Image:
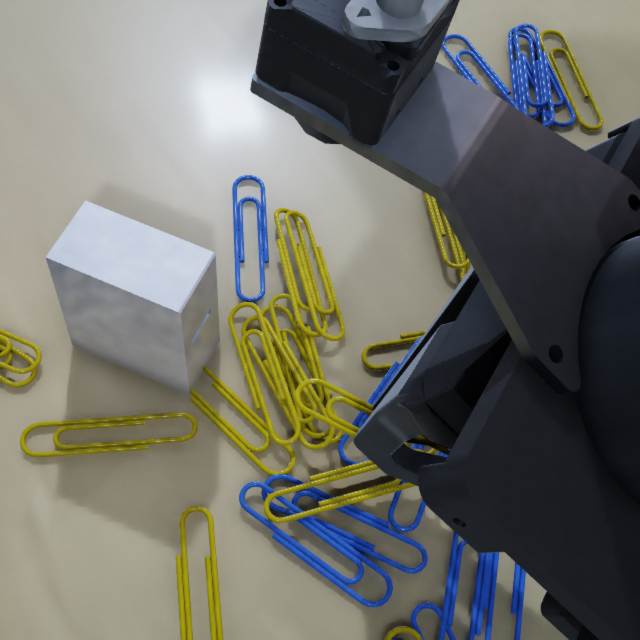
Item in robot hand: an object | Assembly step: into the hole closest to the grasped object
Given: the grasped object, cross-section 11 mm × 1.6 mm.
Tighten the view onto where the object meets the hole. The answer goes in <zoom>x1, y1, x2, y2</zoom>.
<zoom>70, 160, 390, 480</zoom>
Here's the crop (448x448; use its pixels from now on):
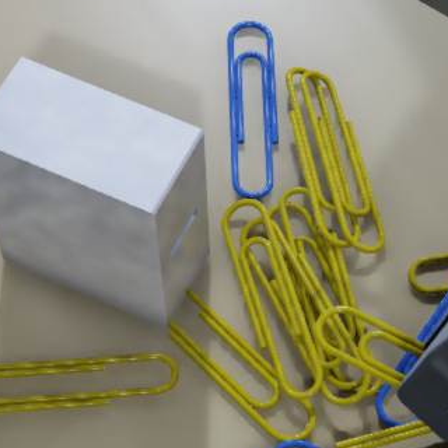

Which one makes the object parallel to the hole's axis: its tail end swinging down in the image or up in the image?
Up

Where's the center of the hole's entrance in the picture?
[184, 232]

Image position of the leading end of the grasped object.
[318, 318]

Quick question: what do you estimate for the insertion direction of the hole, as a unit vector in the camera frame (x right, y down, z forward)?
[-0.92, -0.37, 0.16]

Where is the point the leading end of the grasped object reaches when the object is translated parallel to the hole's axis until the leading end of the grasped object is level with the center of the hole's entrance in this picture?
[175, 258]

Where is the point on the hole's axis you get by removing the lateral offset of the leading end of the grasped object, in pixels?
[327, 292]
